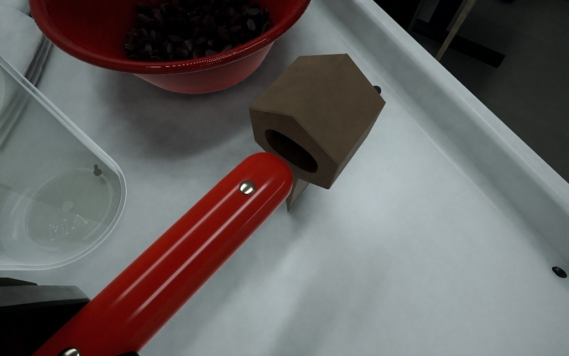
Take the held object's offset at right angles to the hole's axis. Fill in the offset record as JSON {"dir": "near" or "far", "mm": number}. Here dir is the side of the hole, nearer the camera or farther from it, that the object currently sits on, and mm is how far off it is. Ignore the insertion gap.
{"dir": "far", "mm": 1.7}

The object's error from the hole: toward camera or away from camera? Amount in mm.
Away from camera, 1.7 mm.

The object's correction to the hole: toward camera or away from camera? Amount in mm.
Toward camera, 1.7 mm.

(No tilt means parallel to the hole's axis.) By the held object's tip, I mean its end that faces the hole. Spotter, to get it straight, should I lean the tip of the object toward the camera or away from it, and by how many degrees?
Toward the camera, 9°

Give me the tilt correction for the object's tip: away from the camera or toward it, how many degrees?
Toward the camera, 9°

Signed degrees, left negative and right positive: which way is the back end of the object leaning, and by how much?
-5°
